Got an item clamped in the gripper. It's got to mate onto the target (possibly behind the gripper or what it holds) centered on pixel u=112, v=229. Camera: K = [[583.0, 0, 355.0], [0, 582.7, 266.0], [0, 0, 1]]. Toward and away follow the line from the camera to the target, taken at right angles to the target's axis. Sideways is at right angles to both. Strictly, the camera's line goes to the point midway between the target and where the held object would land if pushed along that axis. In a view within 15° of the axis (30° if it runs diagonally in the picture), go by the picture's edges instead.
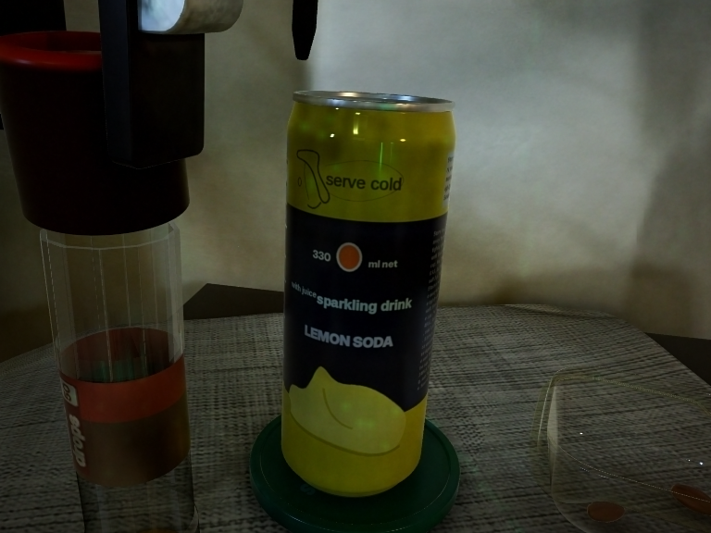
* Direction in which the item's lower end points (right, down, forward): [-0.09, 0.88, 0.47]

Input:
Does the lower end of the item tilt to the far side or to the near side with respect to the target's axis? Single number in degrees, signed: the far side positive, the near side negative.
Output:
9

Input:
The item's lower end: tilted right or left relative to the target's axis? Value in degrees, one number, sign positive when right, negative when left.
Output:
2

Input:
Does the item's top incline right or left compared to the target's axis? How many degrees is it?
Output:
2° left
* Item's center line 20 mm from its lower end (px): (100, 123)
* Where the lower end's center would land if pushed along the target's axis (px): (112, 230)
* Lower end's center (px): (109, 203)
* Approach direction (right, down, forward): [-0.06, 0.94, 0.33]
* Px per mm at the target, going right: 4.2
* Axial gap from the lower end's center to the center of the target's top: 7.1 mm
